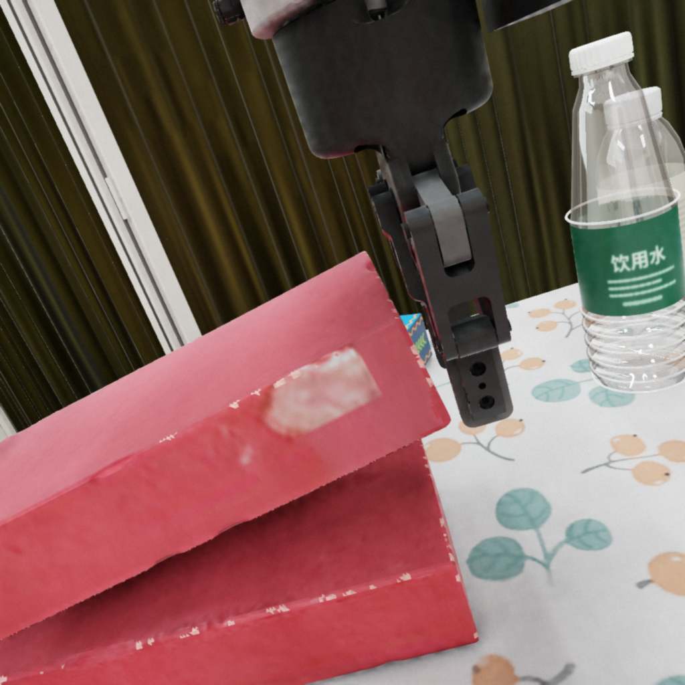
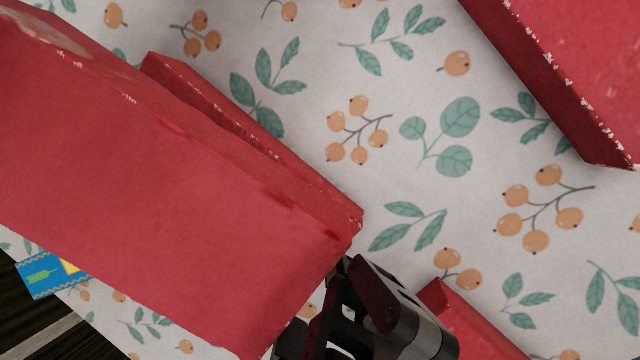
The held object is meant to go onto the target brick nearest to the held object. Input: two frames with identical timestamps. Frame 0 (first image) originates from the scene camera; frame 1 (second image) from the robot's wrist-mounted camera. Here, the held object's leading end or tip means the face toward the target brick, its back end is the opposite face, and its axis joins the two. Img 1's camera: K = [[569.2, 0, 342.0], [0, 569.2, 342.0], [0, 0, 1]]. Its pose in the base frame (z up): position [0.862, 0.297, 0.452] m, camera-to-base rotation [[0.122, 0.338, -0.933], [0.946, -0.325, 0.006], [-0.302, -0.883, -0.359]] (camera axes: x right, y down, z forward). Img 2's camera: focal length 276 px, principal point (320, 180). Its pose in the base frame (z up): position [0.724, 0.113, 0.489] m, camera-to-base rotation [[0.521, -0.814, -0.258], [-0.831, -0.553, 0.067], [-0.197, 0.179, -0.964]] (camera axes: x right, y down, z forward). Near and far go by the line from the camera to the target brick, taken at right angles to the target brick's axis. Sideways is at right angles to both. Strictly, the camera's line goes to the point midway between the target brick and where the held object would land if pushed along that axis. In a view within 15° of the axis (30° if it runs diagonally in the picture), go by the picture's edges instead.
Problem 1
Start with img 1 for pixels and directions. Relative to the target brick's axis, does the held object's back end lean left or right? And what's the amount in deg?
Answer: left, 9°

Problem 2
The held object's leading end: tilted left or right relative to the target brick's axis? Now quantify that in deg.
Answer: right, 9°

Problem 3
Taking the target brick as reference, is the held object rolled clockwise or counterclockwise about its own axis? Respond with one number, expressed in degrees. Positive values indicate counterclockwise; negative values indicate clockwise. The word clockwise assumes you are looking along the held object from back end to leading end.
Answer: 3

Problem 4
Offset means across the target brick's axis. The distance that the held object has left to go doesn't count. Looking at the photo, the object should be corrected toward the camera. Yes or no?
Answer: No

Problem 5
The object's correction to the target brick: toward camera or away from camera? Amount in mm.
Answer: Away from camera, 9.6 mm.

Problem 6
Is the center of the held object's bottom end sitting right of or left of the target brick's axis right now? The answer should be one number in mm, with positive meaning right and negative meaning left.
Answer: 10.8

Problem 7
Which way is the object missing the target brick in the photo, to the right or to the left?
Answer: It's missing it to the right.
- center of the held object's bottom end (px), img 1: (206, 471)
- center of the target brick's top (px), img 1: (216, 541)
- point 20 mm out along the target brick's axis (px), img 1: (201, 511)
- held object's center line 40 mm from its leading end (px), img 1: (160, 408)
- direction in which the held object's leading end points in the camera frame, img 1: [0.46, 0.82, 0.35]
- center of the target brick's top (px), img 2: (218, 186)
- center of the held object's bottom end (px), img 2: (173, 182)
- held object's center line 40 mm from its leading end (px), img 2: (136, 201)
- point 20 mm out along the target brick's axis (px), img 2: (205, 191)
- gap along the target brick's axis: 43.9 mm
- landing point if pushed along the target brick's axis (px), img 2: (208, 173)
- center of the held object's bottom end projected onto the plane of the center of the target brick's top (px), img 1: (239, 539)

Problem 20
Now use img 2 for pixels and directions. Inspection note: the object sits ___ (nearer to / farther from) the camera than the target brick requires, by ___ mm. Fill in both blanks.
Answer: Farther from, 4.5 mm

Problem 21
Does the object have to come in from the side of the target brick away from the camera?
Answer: Yes
